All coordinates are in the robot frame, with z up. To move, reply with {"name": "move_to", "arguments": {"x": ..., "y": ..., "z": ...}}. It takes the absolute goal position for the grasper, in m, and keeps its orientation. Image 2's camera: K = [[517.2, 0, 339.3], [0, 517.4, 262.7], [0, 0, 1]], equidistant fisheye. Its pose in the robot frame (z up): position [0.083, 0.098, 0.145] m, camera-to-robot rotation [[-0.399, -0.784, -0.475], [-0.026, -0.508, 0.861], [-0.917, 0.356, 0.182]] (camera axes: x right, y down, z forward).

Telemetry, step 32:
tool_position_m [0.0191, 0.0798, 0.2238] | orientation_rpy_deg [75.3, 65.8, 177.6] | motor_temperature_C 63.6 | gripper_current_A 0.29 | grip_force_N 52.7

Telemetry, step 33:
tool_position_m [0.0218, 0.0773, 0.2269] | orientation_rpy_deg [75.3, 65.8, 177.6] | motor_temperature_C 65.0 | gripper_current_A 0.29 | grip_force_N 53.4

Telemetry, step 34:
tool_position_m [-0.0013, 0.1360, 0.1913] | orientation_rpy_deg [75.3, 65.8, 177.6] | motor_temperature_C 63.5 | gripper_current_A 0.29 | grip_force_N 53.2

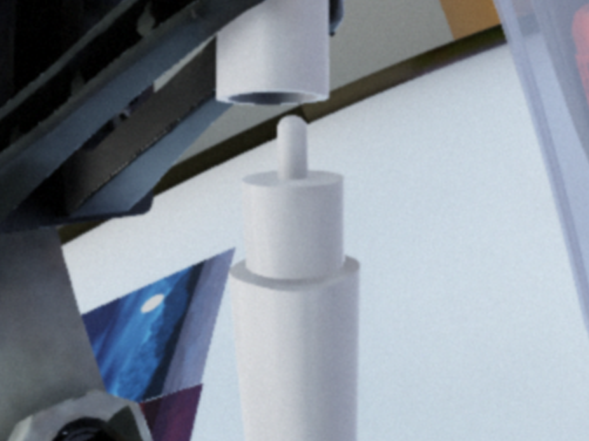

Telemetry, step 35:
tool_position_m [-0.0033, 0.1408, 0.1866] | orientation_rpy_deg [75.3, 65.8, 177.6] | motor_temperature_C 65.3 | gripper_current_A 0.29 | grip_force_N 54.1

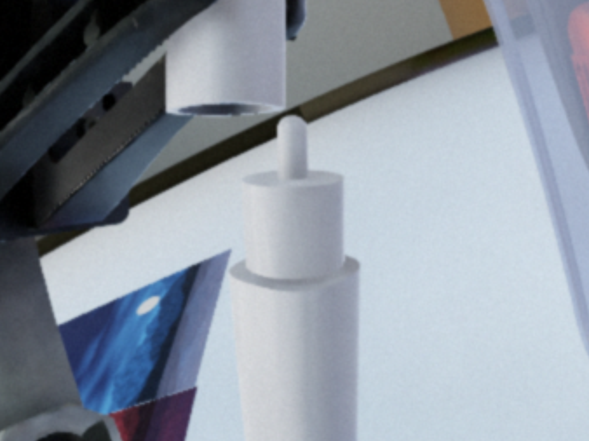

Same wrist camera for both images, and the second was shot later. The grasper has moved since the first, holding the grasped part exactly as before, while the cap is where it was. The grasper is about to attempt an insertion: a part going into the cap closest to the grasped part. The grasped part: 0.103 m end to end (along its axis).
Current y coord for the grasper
0.1408
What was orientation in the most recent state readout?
[75.3, 65.8, 177.6]
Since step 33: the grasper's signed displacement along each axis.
[-0.0251, 0.0635, -0.0403]
